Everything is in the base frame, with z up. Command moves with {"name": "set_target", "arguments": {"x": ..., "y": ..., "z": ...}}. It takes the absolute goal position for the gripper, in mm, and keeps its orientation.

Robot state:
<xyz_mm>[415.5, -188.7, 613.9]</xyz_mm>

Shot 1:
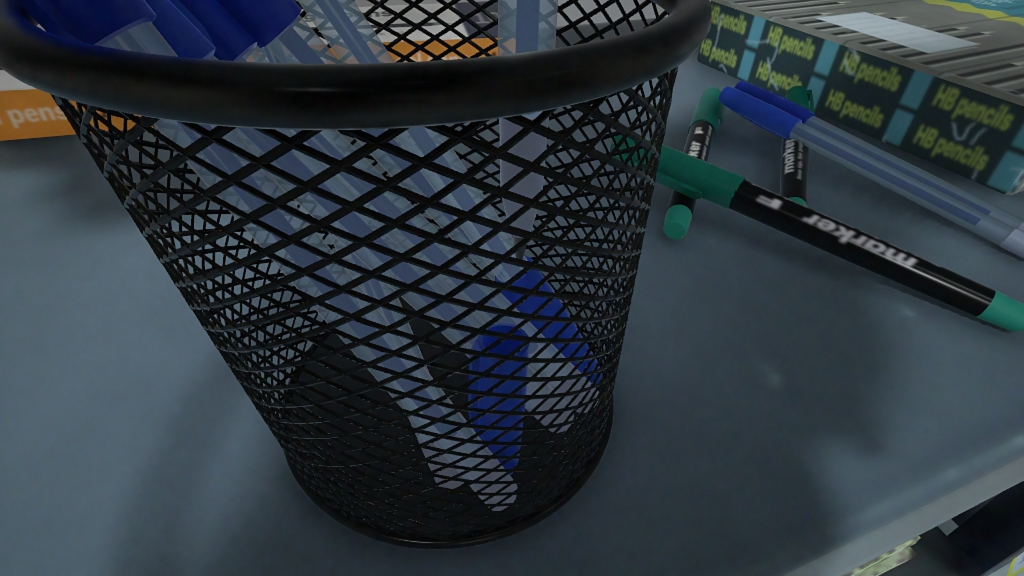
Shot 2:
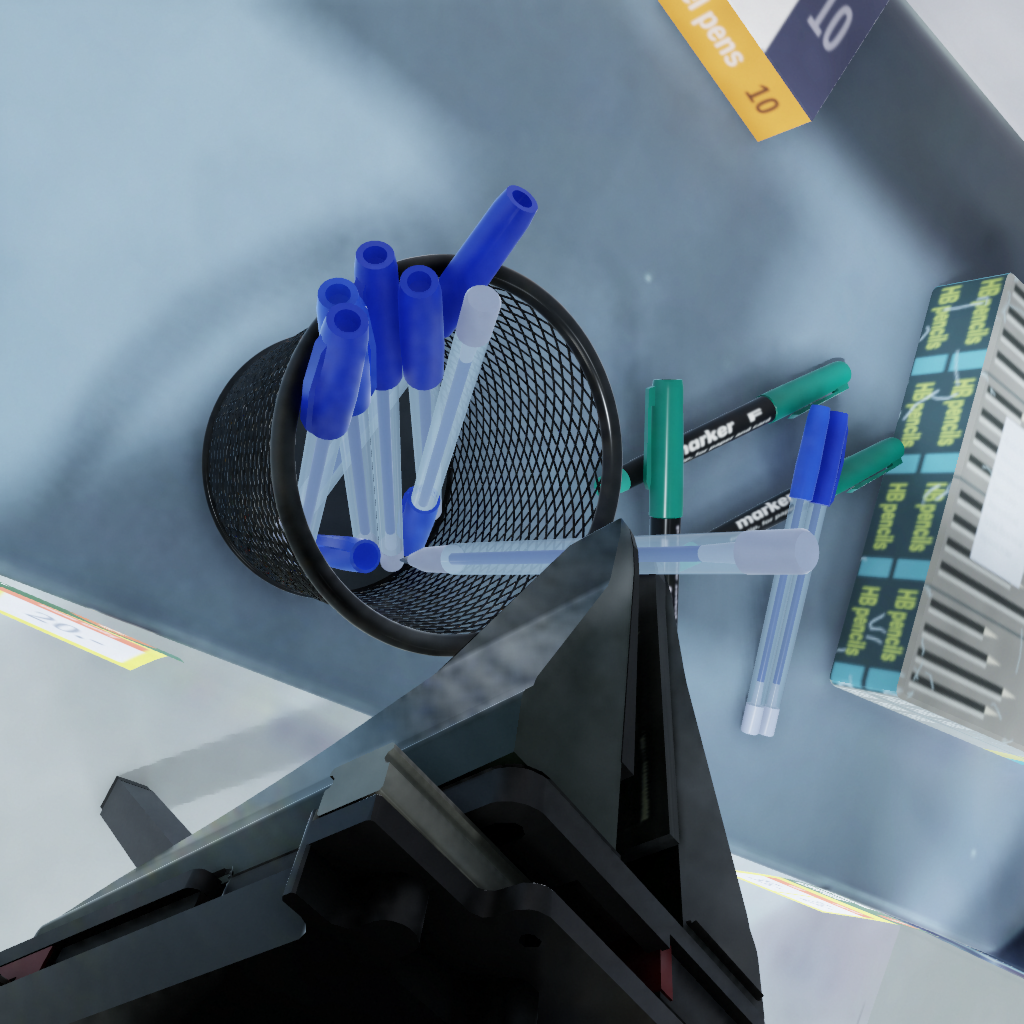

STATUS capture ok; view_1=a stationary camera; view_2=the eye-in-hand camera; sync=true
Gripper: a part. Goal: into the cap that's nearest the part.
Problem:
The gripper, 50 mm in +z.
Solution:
{"name": "set_target", "arguments": {"x": 415.5, "y": -188.7, "z": 663.9}}
